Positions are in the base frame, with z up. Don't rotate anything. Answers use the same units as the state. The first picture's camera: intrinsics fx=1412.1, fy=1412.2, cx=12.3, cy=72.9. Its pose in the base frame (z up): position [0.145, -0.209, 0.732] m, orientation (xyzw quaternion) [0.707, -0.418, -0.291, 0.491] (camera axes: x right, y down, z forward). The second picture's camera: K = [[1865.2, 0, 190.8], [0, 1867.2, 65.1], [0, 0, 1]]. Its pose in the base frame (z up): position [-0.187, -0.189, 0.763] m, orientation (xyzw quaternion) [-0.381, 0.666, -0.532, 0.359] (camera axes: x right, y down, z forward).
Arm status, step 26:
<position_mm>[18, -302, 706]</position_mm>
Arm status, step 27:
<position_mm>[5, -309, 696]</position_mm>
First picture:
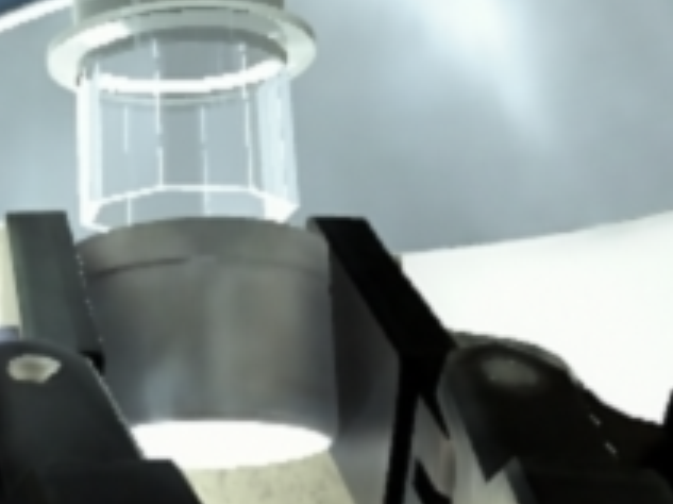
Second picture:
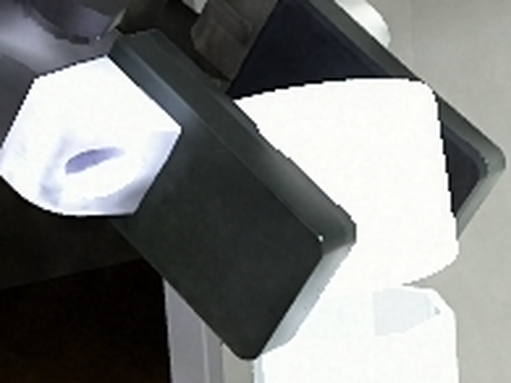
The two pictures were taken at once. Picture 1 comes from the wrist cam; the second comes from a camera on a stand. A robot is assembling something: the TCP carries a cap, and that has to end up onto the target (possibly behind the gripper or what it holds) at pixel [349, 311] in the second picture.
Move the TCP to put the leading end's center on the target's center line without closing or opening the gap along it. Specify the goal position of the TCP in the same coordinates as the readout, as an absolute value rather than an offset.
[3, -310, 696]
